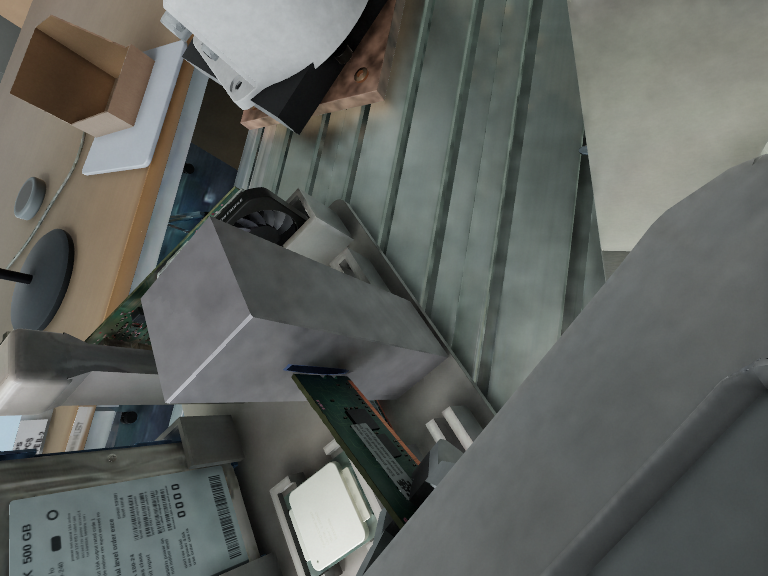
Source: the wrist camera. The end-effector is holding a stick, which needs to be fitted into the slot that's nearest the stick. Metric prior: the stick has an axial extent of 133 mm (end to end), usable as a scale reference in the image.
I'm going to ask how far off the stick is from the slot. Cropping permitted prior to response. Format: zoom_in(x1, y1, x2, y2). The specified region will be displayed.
zoom_in(190, 306, 460, 576)
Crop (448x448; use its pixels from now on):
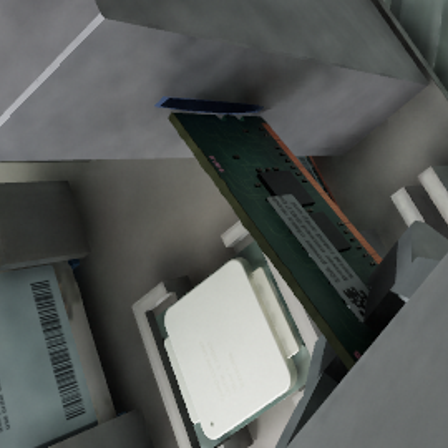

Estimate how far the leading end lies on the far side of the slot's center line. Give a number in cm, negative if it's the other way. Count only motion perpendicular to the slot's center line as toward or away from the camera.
0.37

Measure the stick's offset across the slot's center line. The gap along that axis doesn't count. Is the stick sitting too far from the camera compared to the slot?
Yes

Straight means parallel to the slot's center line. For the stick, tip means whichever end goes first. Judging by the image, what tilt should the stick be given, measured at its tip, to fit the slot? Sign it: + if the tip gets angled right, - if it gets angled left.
10.2°

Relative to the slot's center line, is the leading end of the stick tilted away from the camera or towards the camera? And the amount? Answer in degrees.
7.6 degrees away

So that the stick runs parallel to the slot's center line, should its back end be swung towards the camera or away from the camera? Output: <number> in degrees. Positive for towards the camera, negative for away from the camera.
-7.6
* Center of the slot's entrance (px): [213, 107]
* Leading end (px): [218, 116]
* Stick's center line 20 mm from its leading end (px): [268, 181]
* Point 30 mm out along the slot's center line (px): [273, 229]
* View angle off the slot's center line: 65.5 degrees
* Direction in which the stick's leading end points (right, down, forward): [-0.62, -0.55, 0.56]
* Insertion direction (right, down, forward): [-0.48, -0.72, 0.50]
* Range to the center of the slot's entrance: 15.1 cm
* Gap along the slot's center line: 0.10 cm
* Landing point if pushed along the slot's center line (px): [216, 113]
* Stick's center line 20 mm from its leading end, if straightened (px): [256, 194]
